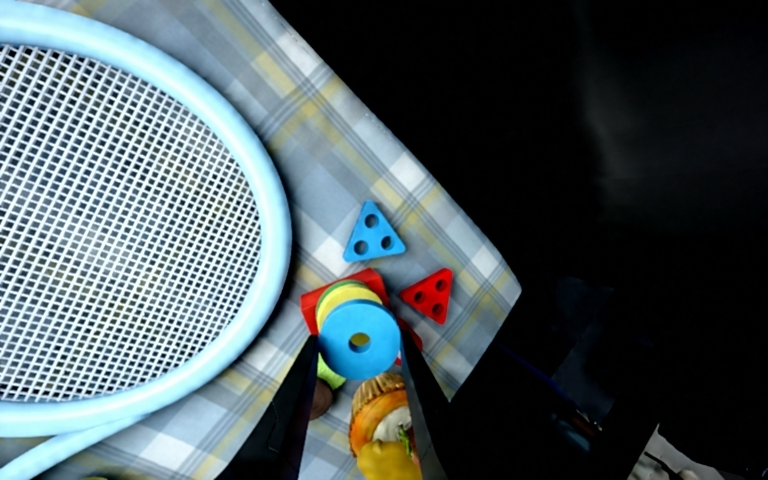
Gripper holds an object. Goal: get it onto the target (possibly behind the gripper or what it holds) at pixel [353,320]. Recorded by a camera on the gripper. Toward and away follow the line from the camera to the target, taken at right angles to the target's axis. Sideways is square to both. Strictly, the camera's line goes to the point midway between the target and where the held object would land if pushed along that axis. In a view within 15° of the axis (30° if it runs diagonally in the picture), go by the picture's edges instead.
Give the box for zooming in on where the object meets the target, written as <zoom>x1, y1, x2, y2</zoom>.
<zoom>280, 230, 420, 370</zoom>
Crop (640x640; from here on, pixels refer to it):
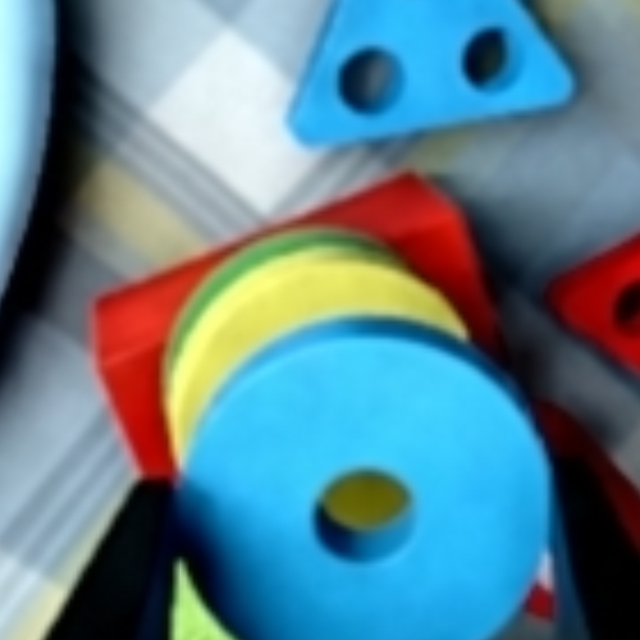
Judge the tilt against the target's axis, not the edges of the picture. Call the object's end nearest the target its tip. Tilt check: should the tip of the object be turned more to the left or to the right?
left
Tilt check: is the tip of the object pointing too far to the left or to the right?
right
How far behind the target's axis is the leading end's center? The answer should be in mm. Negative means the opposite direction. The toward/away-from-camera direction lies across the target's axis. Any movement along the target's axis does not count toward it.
-1.9
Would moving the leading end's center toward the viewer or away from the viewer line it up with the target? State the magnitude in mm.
Away, 1.9 mm
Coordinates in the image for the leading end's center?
x=366, y=482
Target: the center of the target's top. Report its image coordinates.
x=333, y=412
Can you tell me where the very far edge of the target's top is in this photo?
x=391, y=537
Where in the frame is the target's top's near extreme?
x=271, y=279
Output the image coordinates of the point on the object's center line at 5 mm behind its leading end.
x=366, y=504
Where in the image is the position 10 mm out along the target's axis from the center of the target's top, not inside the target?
x=348, y=444
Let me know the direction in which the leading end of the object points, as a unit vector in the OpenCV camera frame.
[-0.07, -0.16, 0.98]
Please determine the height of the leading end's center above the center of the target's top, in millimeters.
23.6 mm
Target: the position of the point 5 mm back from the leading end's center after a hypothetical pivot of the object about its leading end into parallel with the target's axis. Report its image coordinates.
x=376, y=502
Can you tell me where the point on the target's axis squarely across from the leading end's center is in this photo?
x=372, y=495
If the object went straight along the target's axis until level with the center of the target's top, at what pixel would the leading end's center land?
x=329, y=401
